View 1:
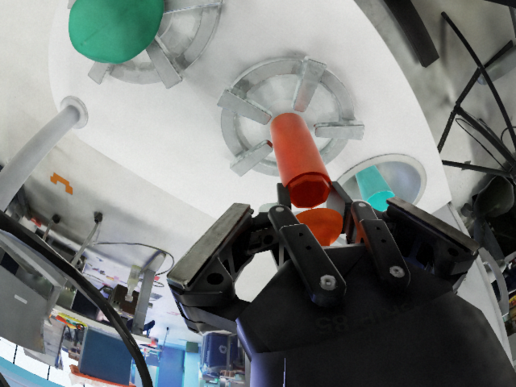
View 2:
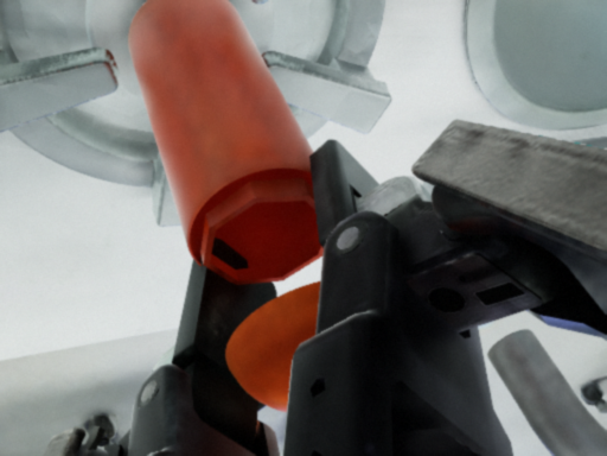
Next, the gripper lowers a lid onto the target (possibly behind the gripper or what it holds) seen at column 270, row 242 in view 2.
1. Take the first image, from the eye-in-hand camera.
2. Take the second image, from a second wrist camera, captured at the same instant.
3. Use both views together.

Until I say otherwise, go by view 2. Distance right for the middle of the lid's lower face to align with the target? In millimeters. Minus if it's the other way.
-3

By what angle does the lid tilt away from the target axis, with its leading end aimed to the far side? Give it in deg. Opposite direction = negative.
-1

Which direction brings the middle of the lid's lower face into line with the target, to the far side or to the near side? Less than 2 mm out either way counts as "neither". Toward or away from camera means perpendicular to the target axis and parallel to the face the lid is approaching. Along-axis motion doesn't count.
near side

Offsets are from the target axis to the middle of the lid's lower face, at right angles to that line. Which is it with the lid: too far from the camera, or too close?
Too far from the camera, 3 mm.
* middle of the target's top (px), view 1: (309, 194)
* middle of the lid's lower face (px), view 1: (314, 225)
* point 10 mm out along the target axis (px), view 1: (311, 206)
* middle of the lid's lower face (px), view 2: (313, 331)
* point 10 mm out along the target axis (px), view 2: (281, 279)
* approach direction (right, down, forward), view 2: [-0.27, -0.73, 0.63]
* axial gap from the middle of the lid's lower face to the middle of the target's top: 22 mm
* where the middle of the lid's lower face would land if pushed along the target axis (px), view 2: (284, 246)
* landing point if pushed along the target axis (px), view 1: (309, 198)
